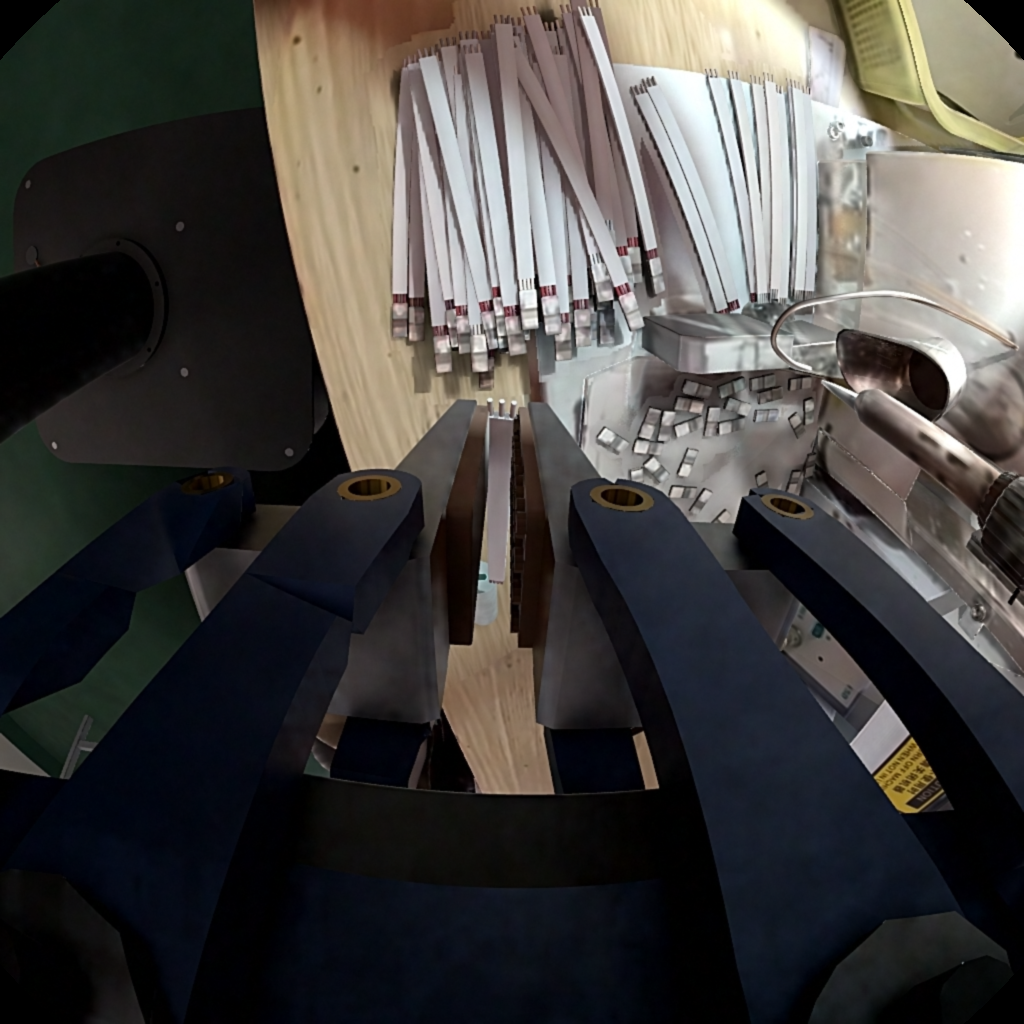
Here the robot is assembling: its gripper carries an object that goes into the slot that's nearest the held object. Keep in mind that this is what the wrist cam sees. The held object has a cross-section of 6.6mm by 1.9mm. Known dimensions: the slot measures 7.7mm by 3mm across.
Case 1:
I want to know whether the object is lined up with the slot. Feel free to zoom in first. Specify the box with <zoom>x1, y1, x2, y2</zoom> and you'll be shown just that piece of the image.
<zoom>440, 540, 550, 650</zoom>
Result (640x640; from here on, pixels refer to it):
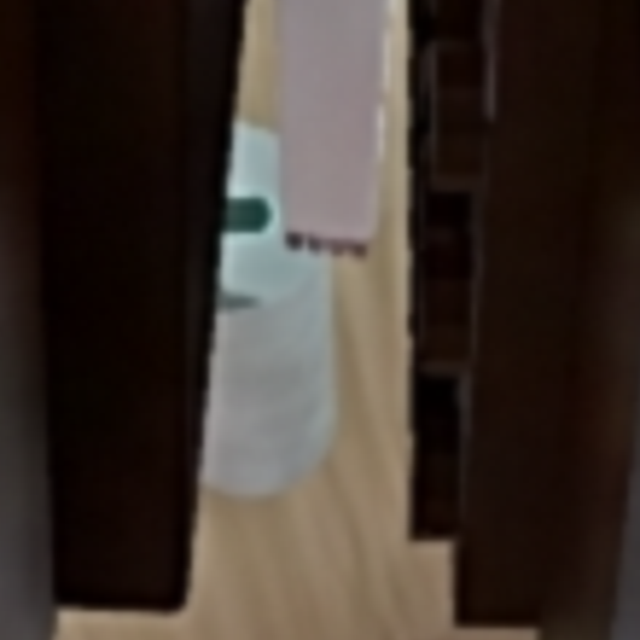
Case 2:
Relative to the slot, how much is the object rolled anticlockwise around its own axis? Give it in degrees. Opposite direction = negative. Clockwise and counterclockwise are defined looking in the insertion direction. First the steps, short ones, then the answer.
Across its leading end, its midline runs from (285, 240) to (368, 251)
Matched to the slot, that would run from (285, 247) to (368, 245)
So it's rolled about 10° clockwise
Answer: -10
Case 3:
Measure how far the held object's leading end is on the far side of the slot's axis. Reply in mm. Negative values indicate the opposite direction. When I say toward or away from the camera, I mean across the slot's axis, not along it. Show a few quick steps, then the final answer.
Leading end at (326, 246), slot at (222, 215)
Gap along the axis ≈ 17.8 mm
Pushed straight in, it lands at (330, 329)
Its miss has a component of 122.5 px nearer to the camera
Scale that way ≈ 12.17 px/mm
Offset = 122.5 / 12.17 = 10.1 mm
Answer: -10.1
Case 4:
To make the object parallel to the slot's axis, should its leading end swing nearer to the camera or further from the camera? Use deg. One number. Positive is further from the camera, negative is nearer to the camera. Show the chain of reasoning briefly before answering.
If it were straight, the object would be seen about 21° from end-on
It's seen about 19° from end-on
Its back end leans 21 - 19 = 2° nearer to the camera, so its leading end points further from the camera
Answer: -2
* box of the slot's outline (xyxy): [173, 196, 272, 235]
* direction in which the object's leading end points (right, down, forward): [-0.04, 0.45, 0.89]
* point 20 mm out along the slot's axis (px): (208, 112)
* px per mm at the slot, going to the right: 12.9
